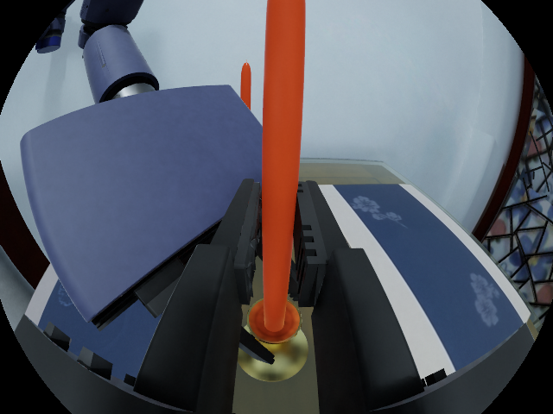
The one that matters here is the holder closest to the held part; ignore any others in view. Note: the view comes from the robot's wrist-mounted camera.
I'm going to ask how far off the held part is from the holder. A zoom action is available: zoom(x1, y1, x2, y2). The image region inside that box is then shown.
zoom(210, 280, 320, 390)
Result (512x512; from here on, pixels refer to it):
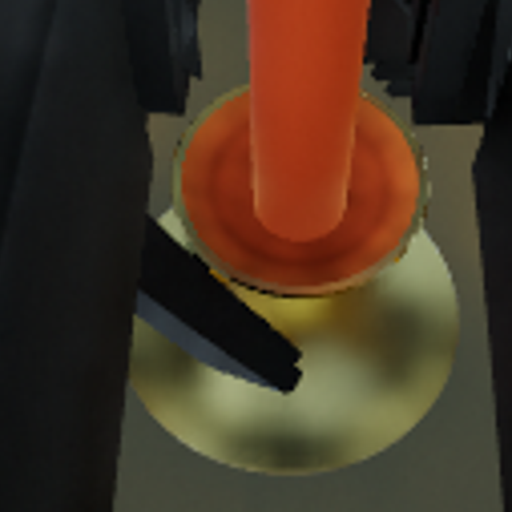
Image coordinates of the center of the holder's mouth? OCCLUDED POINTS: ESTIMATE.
[300, 178]
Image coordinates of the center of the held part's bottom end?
[299, 205]
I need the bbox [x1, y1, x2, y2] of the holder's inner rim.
[186, 85, 413, 281]
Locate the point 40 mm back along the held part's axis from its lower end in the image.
[307, 22]
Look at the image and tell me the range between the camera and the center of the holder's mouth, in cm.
13.2 cm
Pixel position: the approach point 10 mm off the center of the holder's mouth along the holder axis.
[303, 146]
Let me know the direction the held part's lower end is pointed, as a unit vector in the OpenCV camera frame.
[-0.03, 0.87, 0.50]
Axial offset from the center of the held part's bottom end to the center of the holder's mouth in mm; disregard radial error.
3.7 mm
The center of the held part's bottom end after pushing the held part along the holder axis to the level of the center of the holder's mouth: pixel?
[298, 215]
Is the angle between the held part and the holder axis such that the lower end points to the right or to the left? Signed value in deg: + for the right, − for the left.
1
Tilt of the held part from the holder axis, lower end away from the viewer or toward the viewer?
Toward
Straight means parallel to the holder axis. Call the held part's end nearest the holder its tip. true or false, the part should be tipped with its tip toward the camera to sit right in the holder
false
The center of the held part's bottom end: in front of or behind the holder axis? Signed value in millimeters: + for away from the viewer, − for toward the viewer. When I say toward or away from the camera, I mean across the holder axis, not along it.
-5.7
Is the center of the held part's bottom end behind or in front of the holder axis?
In front
